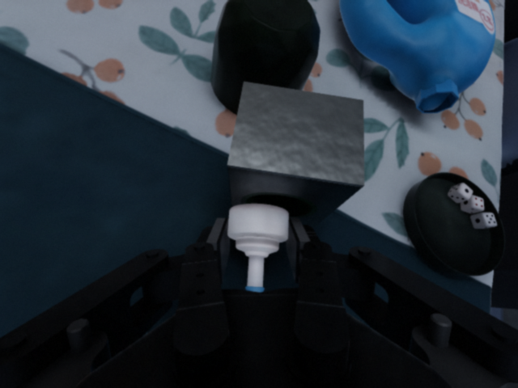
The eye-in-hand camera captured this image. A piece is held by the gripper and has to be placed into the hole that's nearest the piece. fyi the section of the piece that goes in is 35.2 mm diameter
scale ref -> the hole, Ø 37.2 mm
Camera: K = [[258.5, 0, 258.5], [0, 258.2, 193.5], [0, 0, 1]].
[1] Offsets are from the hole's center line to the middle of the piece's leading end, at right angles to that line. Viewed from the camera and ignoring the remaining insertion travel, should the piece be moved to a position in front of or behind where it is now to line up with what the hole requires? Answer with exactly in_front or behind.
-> in_front

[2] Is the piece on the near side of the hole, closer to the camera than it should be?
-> No

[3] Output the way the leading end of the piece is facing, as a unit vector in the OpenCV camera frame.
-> [0.05, -0.94, 0.34]

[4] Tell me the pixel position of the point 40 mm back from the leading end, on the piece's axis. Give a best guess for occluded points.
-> [255, 283]

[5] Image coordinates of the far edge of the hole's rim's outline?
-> [276, 215]

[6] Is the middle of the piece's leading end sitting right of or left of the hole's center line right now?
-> Left

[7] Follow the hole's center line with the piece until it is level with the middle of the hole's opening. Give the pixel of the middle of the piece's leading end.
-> [259, 209]

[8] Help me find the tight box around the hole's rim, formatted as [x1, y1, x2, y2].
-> [245, 194, 311, 216]

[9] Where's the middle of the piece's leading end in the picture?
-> [259, 212]
